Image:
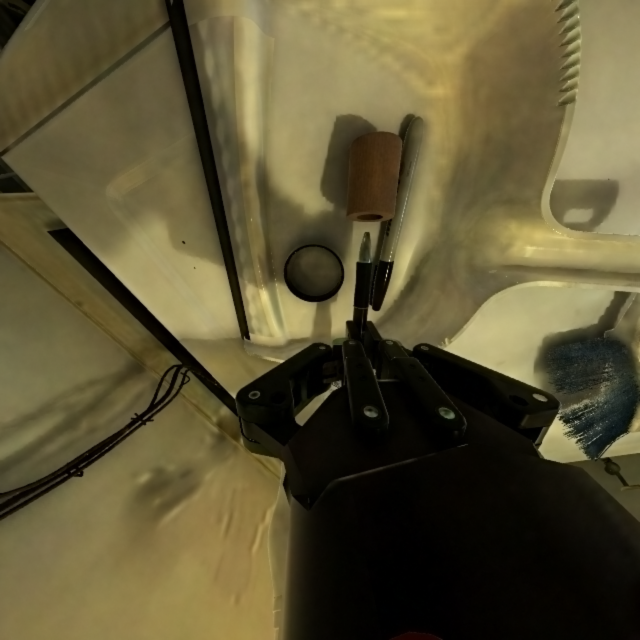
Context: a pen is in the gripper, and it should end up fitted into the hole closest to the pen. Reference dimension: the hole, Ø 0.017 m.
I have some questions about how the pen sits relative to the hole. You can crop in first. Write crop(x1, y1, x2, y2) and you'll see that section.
crop(320, 180, 430, 290)
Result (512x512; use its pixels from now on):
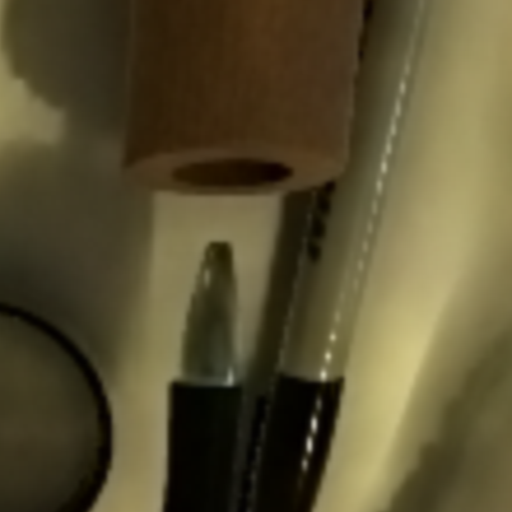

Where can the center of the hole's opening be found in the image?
(231, 174)

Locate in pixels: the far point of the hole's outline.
(230, 186)

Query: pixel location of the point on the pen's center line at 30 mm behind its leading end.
(202, 454)

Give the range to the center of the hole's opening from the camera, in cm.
15.7 cm

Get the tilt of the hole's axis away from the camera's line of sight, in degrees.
78°

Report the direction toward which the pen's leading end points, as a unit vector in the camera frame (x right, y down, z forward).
[0.00, -0.93, -0.37]

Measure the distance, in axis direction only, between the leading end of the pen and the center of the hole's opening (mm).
9.2 mm

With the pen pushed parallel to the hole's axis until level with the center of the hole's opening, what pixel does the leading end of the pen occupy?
(225, 170)

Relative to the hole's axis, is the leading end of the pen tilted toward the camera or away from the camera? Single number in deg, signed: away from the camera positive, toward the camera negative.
-8

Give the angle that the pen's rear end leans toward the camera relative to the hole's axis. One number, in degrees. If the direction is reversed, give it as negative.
-8

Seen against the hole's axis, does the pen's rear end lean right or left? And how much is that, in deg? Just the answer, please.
0°

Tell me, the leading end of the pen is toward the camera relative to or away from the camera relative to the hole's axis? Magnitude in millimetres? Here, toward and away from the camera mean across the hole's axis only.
Can't tell exactly from this view: probably between 13.0 mm toward and 0.0 mm. A closer look or another angle would help.
